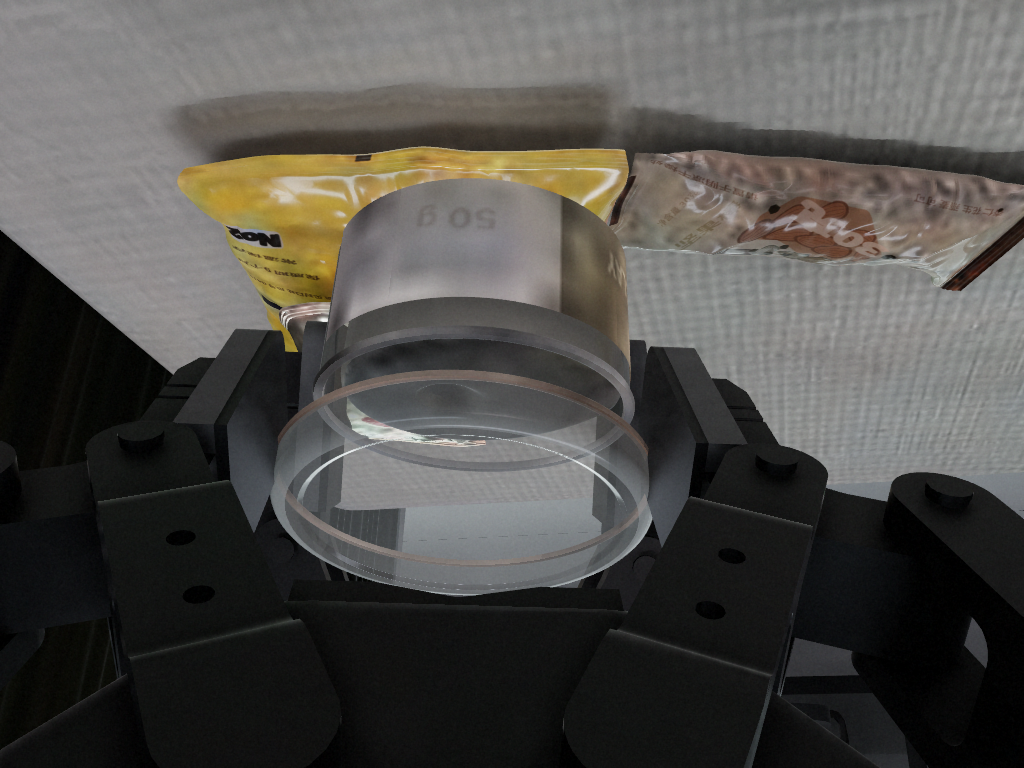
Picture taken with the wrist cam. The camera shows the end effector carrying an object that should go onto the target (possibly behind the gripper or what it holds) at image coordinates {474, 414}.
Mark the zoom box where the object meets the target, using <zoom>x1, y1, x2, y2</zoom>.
<zoom>170, 60, 800, 690</zoom>
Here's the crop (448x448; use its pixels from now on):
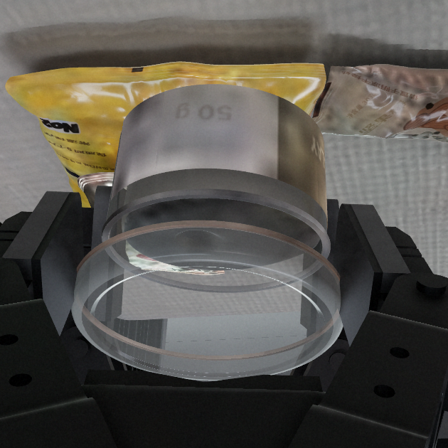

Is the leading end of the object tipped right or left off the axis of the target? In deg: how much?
0°

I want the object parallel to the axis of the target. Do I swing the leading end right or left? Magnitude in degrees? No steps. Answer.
0°

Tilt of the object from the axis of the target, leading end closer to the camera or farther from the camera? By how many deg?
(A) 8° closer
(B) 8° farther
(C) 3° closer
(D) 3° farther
B

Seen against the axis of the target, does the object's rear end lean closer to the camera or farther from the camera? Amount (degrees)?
Closer, 8°

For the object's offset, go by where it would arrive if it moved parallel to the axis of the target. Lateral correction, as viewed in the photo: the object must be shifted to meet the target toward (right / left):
Right

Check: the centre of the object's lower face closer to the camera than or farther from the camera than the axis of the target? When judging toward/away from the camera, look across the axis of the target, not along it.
Closer
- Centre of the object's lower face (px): [209, 298]
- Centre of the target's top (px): [216, 252]
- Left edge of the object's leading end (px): [73, 292]
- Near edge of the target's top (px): [219, 195]
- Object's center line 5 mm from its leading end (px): [208, 317]
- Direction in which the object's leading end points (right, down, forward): [0.02, -0.82, 0.58]

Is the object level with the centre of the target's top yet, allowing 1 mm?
No
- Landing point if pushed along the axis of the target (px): [212, 234]
